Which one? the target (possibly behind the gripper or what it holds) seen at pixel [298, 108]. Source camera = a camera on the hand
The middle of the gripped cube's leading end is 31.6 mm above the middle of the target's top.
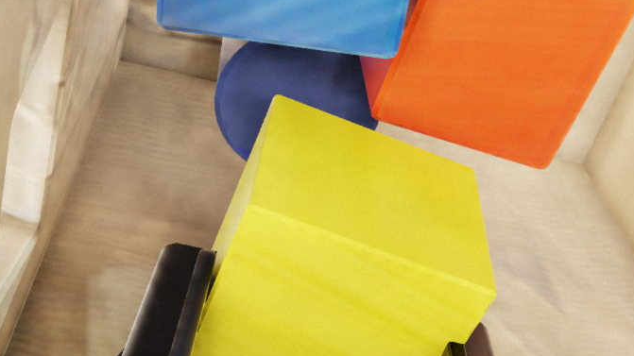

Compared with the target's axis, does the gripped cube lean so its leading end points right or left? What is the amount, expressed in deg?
right, 6°

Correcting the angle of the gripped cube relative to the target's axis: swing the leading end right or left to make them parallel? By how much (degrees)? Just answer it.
left, 6°

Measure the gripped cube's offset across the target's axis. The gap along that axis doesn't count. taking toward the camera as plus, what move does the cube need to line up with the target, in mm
+1.0 mm

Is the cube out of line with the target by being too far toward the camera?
No

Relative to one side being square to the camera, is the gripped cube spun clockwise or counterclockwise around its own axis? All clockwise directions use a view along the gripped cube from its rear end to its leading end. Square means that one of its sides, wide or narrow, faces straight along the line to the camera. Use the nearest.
clockwise
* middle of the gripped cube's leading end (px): x=337, y=212
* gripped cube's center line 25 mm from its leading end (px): x=327, y=331
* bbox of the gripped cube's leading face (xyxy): [209, 91, 476, 315]
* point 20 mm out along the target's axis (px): x=301, y=167
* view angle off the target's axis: 27°
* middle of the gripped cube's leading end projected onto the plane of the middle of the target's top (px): x=326, y=111
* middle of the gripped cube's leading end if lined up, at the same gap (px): x=303, y=209
